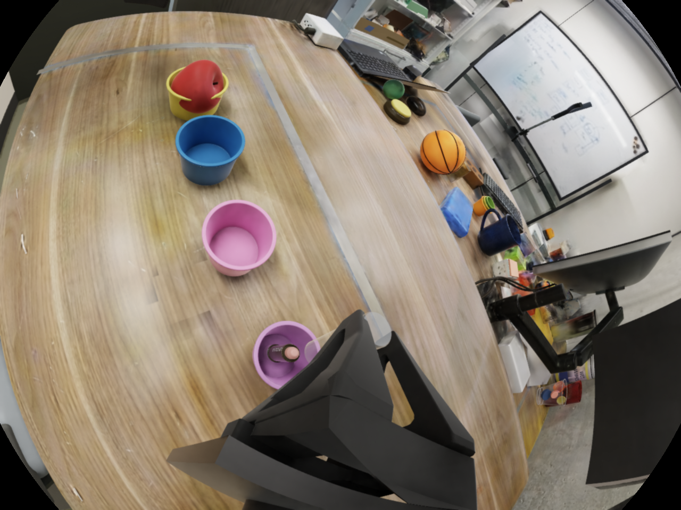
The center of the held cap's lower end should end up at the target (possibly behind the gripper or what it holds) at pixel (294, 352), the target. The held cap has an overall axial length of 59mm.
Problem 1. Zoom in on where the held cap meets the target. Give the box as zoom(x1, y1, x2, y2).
zoom(260, 310, 360, 410)
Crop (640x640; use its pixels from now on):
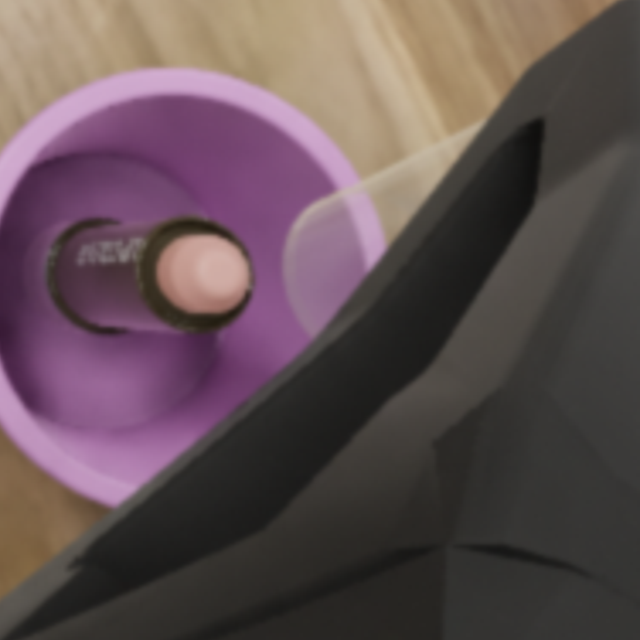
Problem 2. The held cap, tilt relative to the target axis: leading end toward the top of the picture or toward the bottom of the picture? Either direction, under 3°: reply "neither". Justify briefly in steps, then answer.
Leading end at [368, 281]
10 mm back along its center line: [420, 261]
If it were straight, that would be at [411, 280]
The difference has a component of 18.0 px toward the top of the picture
At about 9.97 px/mm, that's 18.0 / 9.97 = 1.8 mm
Its rear end leans asin(1.8 / 10) = 10° that way, so its leading end points toward the bottom of the picture
Answer: Down
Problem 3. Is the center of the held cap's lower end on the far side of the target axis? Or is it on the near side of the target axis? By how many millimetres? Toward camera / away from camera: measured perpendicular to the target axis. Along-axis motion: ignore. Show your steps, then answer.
Leading end at [368, 281], target at [221, 273]
Gap along the axis ≈ 36.1 mm
Pushed straight on, it lands at [246, 283]
Its miss has a component of 25.2 px to the far side
Scale that way ≈ 7.69 px/mm
Offset = 25.2 / 7.69 = 3.3 mm
Answer: Far side, 3.3 mm
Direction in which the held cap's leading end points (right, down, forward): [-0.57, 0.48, 0.66]
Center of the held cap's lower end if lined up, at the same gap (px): [339, 270]
